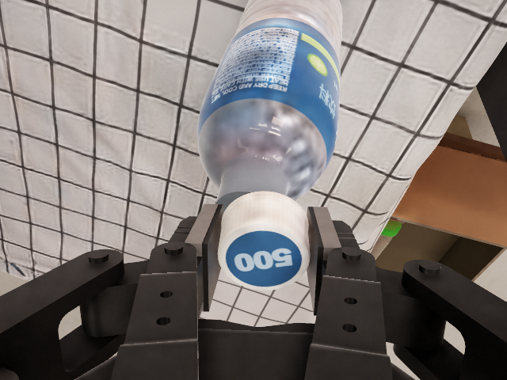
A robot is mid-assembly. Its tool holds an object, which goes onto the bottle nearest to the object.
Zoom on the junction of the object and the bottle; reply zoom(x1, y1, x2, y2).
zoom(170, 110, 370, 310)
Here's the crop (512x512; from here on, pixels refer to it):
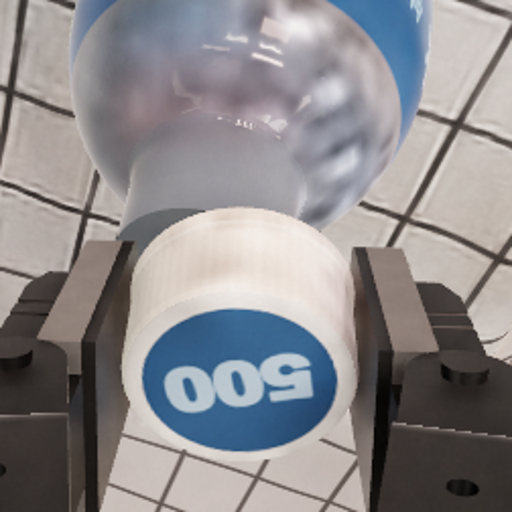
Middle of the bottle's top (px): [195, 271]
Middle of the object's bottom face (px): [242, 298]
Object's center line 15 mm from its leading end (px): [239, 372]
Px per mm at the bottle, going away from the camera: 4.6
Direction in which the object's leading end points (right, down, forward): [0.04, -0.56, 0.82]
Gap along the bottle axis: 6.1 mm
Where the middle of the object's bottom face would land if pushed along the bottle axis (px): [248, 267]
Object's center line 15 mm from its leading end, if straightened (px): [225, 383]
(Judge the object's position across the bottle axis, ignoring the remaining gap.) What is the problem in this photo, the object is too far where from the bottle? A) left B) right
B
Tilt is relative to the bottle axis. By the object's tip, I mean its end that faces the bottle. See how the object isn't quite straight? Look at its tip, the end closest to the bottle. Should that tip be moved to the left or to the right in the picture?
Right
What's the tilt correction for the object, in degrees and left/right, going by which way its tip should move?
5° right
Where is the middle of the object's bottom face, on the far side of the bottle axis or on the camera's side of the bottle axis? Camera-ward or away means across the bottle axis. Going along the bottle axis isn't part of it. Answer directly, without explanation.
Camera's side
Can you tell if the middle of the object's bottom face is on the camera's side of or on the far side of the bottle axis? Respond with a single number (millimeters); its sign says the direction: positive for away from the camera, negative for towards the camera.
-3.2
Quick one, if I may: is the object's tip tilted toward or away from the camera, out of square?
Away
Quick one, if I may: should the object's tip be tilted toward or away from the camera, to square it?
Toward
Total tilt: 11 degrees
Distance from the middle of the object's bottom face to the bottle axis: 7.9 mm
